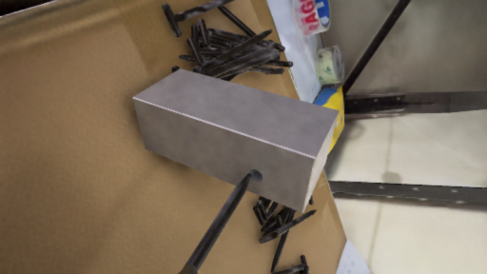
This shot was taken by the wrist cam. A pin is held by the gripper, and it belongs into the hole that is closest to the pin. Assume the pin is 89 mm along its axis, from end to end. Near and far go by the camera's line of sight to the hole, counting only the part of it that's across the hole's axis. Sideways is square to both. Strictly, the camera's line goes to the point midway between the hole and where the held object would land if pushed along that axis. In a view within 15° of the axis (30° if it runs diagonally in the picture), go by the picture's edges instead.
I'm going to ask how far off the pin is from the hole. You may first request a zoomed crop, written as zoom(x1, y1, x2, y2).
zoom(190, 130, 290, 230)
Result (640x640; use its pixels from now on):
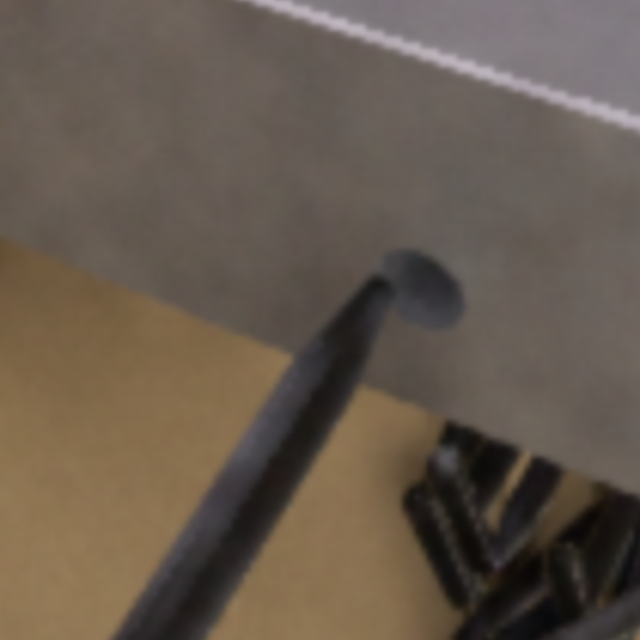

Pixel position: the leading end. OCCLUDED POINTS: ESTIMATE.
(384, 280)

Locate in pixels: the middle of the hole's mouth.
(419, 290)

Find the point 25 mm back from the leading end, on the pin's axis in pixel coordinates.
(189, 592)

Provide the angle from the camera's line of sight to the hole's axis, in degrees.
50 degrees

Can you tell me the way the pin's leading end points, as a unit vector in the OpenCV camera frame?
[0.48, -0.67, 0.57]

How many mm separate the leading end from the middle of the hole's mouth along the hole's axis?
1.3 mm

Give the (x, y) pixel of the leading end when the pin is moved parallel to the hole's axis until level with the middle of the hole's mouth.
(393, 268)

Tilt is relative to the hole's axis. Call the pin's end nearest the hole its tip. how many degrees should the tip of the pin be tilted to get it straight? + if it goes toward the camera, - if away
-11°

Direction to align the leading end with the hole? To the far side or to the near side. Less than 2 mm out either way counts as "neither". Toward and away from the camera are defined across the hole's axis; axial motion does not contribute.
neither

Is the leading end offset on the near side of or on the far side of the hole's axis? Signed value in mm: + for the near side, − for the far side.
0.3
